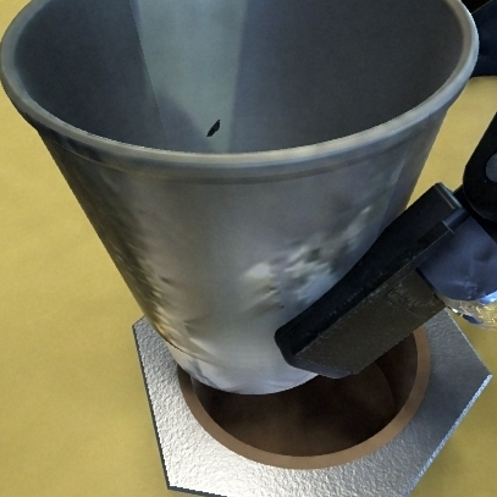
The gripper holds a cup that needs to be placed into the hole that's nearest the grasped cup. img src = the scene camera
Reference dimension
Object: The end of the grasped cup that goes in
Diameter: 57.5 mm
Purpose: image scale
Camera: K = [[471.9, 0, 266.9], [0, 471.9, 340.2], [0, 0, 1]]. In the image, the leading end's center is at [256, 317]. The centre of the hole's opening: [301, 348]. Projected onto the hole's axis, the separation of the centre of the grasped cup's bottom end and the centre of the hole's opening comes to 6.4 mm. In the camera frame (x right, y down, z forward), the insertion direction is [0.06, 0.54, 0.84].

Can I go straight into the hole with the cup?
No. Tilt the cup's back end 3° left, pivoting on its leading end. Shift the cup 11.6 mm right and 6.6 mm to the near side. Then push it straight in.
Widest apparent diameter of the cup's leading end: 182 px
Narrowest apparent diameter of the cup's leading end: 144 px
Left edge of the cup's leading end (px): [165, 321]
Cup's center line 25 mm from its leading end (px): [252, 250]
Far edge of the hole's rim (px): [293, 263]
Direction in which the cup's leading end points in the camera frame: [0.01, 0.56, 0.83]
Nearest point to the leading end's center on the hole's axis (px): [301, 335]
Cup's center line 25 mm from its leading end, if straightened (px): [247, 252]
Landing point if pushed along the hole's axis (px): [258, 330]
